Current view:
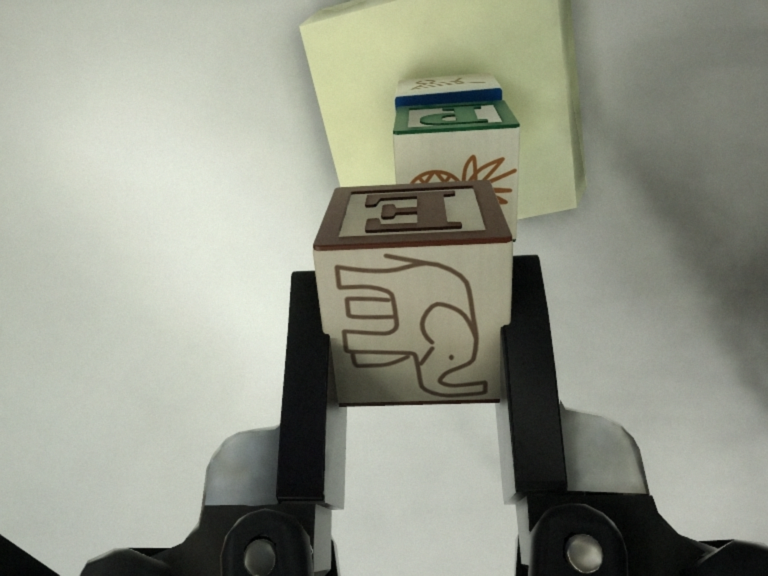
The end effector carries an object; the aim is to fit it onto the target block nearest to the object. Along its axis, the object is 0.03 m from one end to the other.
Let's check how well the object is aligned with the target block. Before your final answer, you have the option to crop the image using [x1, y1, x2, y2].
[230, 10, 600, 380]
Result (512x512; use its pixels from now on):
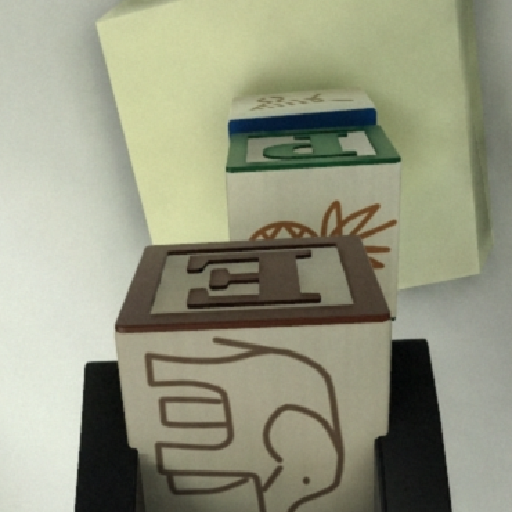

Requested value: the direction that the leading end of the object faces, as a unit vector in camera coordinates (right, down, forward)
[0.04, -0.45, 0.89]

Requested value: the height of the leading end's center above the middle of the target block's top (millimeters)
31

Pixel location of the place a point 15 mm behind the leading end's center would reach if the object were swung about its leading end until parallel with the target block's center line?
(255, 387)

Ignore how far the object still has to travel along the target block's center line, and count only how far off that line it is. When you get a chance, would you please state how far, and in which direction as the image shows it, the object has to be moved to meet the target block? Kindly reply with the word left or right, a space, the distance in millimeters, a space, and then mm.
right 10 mm

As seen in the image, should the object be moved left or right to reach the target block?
Right

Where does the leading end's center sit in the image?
(256, 338)

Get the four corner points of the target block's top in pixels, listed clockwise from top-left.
(223, 167), (403, 156), (397, 322), (234, 329)

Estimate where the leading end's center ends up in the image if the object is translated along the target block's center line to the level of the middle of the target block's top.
(257, 266)

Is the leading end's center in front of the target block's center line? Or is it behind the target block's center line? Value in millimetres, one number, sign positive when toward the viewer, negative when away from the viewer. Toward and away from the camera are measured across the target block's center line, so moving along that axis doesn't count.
-2

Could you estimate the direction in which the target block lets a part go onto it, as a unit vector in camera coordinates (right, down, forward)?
[0.05, -0.47, 0.88]

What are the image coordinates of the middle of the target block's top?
(314, 247)

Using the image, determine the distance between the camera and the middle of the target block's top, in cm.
14.8 cm

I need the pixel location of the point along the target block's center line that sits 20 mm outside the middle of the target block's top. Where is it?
(321, 289)
